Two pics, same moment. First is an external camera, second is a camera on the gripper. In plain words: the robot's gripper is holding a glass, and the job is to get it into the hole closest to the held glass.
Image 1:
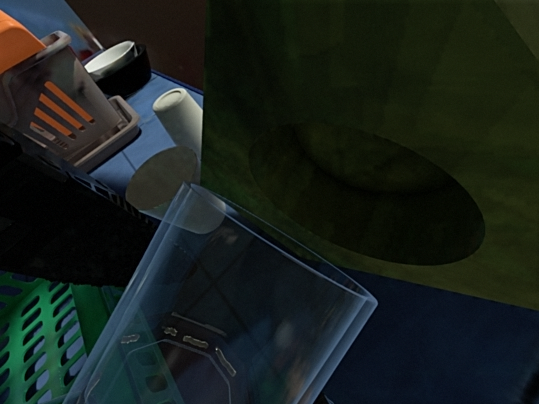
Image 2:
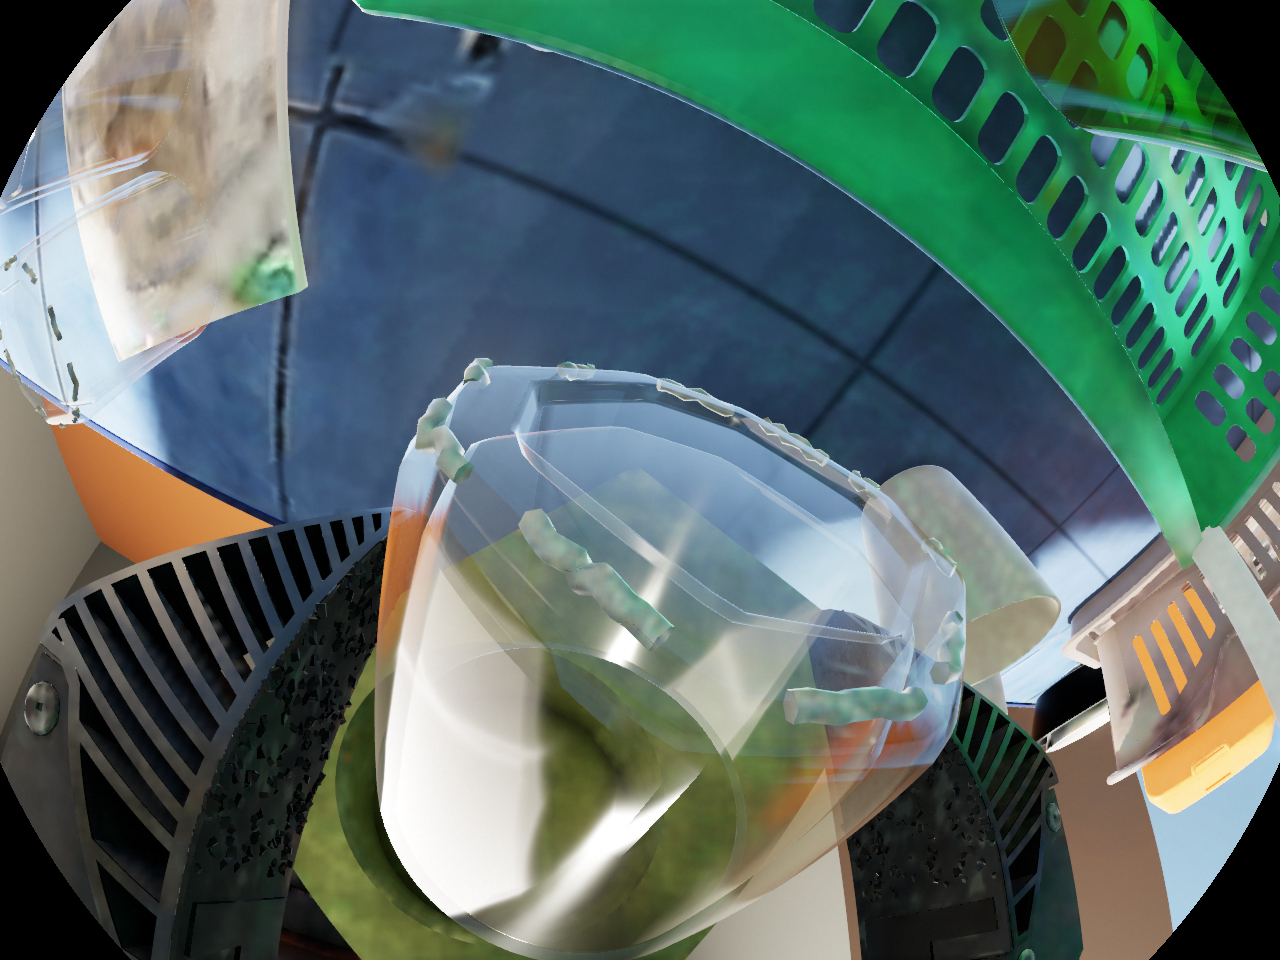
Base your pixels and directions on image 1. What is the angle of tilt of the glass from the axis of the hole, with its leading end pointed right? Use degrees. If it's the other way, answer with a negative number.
2
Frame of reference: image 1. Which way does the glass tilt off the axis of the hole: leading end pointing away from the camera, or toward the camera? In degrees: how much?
toward, 16 deg
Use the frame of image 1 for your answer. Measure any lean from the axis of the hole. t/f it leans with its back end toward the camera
false
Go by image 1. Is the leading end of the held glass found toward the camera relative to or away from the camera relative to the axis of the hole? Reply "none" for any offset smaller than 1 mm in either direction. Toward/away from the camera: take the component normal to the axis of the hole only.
away
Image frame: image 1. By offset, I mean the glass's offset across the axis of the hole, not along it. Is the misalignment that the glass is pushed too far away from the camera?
Yes
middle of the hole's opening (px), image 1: (334, 209)
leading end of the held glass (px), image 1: (276, 233)
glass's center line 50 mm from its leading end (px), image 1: (204, 352)
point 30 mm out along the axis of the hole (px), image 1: (295, 284)
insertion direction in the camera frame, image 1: [0.52, -0.79, 0.32]
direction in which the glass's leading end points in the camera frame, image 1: [0.52, -0.85, 0.06]
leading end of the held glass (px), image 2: (574, 779)
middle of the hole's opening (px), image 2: (499, 785)
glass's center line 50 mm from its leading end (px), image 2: (678, 599)
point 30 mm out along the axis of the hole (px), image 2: (498, 751)
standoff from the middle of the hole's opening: 18.0 mm
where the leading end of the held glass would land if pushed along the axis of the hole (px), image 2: (564, 795)
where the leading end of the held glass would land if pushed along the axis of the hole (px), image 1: (299, 196)
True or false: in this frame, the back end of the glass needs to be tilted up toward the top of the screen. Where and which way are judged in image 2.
False
